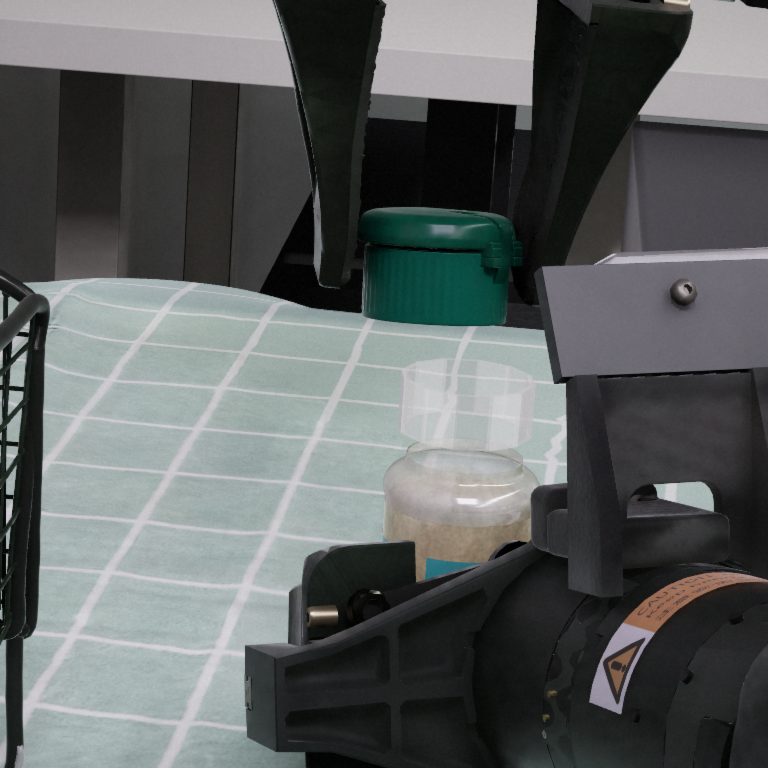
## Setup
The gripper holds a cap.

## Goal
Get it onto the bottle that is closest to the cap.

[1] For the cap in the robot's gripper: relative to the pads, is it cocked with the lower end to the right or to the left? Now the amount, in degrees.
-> Right, 3°
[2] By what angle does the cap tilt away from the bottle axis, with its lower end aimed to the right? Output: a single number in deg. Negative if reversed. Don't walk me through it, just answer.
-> +1
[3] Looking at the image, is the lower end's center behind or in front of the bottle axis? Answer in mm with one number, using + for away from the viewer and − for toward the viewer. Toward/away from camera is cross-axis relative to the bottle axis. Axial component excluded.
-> +1.3
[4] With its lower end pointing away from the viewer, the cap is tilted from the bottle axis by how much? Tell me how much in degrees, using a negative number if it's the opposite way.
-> -10
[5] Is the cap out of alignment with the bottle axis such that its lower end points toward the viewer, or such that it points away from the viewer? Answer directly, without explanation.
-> Toward
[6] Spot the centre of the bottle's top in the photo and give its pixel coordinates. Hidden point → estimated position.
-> (468, 377)
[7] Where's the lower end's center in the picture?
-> (433, 319)
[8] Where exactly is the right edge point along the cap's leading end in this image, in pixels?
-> (505, 323)
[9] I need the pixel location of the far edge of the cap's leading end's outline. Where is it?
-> (434, 313)
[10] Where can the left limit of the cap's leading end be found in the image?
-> (361, 316)
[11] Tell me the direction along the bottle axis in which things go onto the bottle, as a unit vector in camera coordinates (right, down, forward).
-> [-0.07, 0.96, 0.28]
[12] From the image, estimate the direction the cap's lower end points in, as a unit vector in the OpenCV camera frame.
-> [-0.05, 0.99, 0.11]
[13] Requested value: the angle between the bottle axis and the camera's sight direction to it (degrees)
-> 74°
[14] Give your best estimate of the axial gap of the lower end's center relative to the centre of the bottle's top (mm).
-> 12.8 mm
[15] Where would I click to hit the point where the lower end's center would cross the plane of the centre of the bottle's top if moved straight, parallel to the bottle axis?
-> (429, 372)
